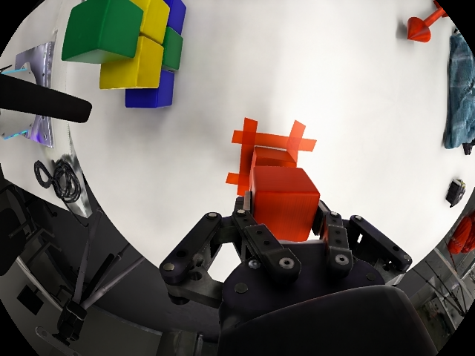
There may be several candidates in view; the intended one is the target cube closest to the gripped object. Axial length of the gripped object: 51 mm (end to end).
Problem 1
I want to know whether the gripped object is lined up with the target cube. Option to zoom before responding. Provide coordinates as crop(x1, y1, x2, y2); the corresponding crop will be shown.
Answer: crop(240, 130, 350, 240)
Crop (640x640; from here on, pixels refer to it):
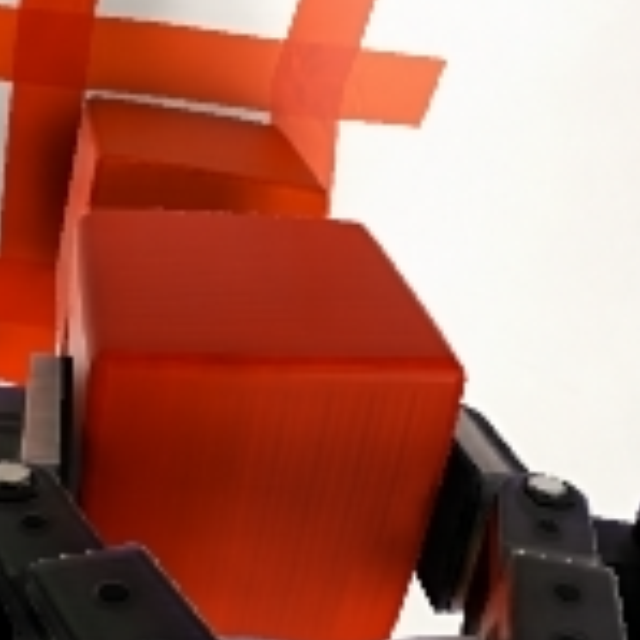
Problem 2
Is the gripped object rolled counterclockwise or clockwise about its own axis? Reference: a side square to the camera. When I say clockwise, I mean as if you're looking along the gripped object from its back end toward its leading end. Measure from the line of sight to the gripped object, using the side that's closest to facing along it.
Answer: Clockwise
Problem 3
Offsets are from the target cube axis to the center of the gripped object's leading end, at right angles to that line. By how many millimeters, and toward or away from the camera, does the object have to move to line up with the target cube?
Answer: 5.6 mm away from the camera.
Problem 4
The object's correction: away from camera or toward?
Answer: Away from the camera.
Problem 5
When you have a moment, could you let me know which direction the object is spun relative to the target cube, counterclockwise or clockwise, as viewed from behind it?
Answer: Counterclockwise
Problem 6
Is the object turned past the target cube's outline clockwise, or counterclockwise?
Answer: counterclockwise
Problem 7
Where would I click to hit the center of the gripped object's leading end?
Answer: (211, 345)
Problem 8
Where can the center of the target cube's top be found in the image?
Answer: (193, 285)
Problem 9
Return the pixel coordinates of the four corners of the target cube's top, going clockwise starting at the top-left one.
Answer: (97, 153), (334, 192), (276, 401), (57, 372)
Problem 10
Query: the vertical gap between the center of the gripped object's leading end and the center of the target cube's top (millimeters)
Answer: 36.5
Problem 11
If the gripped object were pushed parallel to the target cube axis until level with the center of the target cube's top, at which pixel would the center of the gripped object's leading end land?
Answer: (186, 261)
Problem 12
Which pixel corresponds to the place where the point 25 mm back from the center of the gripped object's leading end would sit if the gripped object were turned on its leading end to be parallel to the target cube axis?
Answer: (232, 422)
